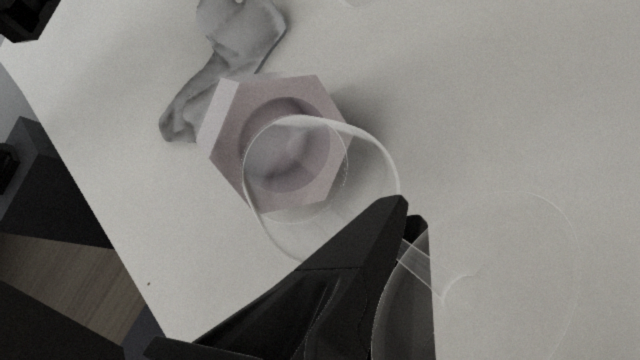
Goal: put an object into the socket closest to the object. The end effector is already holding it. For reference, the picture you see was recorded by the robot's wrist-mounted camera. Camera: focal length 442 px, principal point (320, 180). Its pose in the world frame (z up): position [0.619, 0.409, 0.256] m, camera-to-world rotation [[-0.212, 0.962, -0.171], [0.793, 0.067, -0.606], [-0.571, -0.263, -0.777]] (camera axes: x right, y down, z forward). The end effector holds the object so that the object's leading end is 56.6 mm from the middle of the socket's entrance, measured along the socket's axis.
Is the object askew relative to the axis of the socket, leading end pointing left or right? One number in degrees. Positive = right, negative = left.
1
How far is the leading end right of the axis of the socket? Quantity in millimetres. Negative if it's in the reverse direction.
-14.2
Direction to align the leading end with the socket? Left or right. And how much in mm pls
right, 14.2 mm
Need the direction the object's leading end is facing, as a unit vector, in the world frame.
[-0.33, -0.85, -0.41]
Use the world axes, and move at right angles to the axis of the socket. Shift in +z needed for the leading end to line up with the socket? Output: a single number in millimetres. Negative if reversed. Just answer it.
-11.3
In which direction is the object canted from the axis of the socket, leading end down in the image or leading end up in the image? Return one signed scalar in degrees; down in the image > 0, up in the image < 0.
0
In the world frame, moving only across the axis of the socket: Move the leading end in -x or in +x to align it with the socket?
-x
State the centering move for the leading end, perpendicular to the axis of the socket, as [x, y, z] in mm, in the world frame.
[-4.9, 7.1, -11.3]
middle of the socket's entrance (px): (285, 146)
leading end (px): (295, 169)
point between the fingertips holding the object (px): (398, 207)
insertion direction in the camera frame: [-0.39, -0.26, 0.89]
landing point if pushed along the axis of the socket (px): (263, 147)
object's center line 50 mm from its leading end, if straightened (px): (339, 200)
